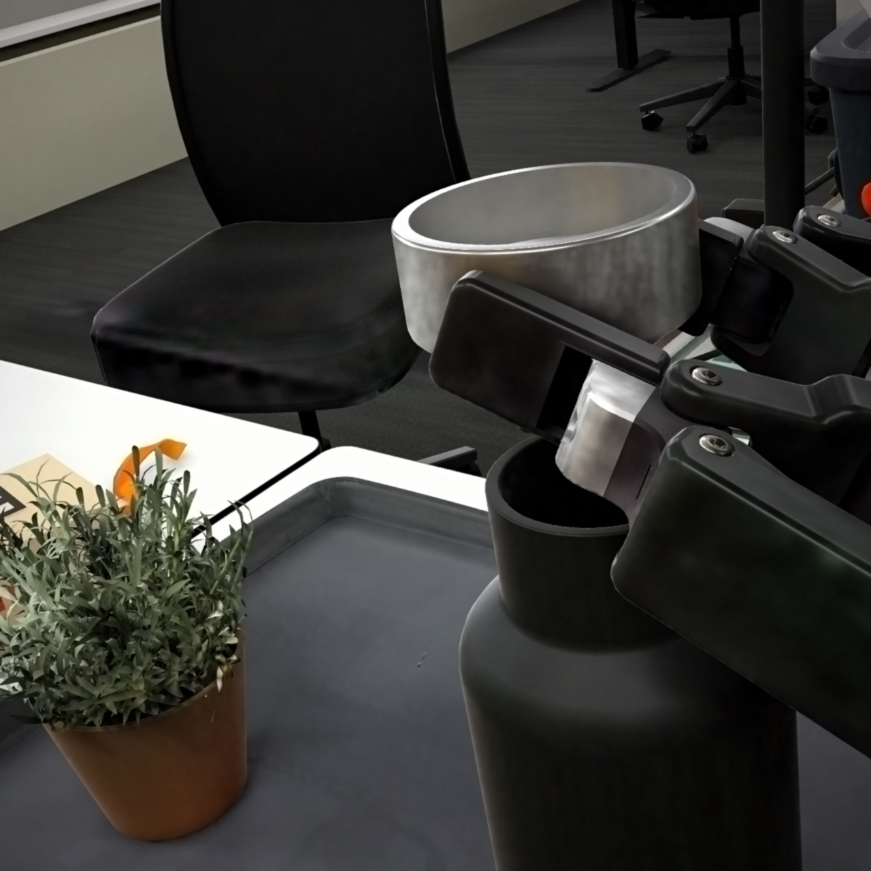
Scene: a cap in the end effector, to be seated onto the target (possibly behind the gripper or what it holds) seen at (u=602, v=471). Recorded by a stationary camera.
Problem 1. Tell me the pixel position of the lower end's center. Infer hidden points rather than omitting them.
[553, 312]
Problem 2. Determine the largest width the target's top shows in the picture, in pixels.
240 px
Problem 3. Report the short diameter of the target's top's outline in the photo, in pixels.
116 px
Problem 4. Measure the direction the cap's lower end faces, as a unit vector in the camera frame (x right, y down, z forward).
[0.15, 0.90, 0.42]
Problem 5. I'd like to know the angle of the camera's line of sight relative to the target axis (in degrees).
61 degrees
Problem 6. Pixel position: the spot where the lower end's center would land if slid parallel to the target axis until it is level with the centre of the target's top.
[573, 472]
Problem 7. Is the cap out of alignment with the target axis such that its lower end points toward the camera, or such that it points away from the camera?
toward
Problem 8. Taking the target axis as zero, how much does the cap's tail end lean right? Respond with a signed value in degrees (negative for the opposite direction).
1
